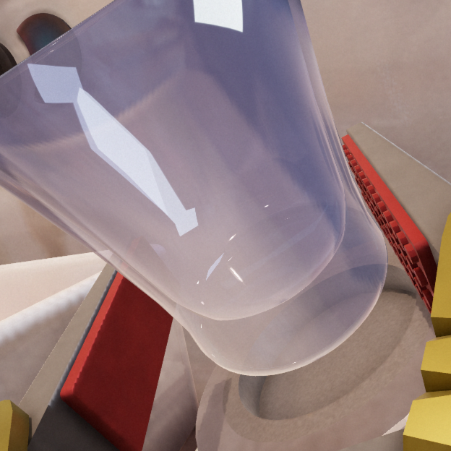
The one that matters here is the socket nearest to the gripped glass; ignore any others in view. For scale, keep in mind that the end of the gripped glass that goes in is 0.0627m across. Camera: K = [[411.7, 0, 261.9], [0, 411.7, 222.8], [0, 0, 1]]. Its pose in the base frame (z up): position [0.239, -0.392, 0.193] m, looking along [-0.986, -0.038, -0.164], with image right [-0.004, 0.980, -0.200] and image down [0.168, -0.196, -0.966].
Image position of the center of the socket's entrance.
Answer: [320, 330]
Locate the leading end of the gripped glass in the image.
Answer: [286, 281]
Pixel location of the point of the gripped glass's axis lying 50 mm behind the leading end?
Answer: [195, 150]
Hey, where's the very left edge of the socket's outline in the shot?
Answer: [239, 394]
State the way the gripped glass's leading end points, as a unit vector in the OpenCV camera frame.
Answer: [0.46, 0.70, 0.55]
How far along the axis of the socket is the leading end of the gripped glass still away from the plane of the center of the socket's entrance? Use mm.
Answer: 19.6 mm
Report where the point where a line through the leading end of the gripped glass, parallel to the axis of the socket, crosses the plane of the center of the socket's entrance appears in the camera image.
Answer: [322, 328]
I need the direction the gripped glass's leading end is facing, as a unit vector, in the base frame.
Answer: [-0.42, 0.29, -0.86]
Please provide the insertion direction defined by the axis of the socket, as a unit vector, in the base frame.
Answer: [-0.07, 0.42, -0.91]
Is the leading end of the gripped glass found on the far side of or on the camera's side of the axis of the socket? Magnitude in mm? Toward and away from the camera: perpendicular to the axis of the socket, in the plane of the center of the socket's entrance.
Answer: far side, 0.3 mm
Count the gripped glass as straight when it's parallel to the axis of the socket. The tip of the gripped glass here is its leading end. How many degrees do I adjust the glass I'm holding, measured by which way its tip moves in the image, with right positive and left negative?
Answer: 2.1°
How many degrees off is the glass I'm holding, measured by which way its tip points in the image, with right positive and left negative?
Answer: -2.1°
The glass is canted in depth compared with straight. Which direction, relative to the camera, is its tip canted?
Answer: Away from the camera
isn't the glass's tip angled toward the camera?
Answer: no
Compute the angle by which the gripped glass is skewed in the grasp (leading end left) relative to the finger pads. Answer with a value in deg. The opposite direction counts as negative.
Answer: -0.7
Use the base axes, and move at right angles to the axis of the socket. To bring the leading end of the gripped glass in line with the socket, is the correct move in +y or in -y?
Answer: -y
